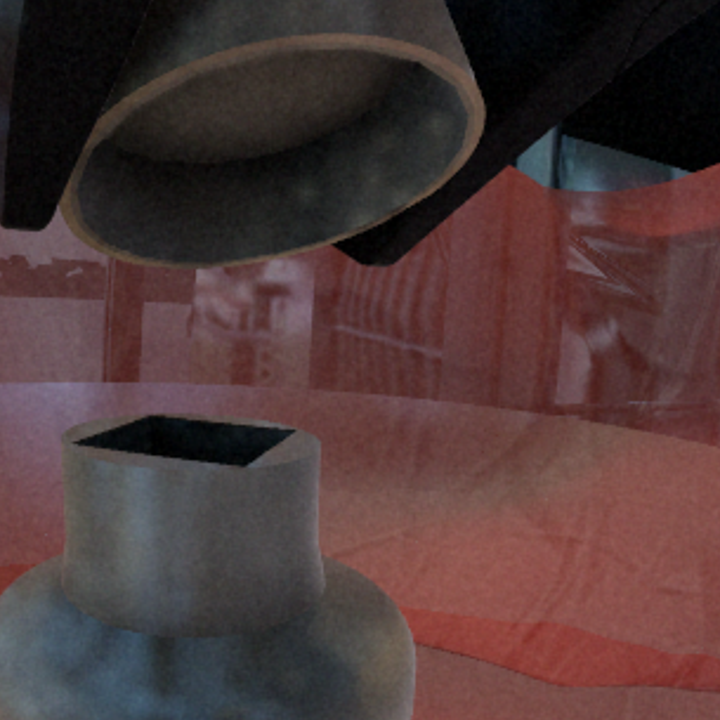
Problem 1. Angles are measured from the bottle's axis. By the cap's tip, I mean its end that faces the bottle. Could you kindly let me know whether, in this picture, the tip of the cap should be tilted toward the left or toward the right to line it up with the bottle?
The tip should be tilted toward the left.
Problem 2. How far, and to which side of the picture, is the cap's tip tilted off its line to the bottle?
15° to the right
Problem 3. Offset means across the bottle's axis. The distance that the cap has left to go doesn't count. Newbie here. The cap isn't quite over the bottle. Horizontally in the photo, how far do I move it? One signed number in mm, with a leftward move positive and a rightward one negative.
+7.6 mm
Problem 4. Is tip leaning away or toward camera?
toward
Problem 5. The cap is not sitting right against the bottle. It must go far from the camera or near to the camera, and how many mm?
Far from the camera, by 18.5 mm.
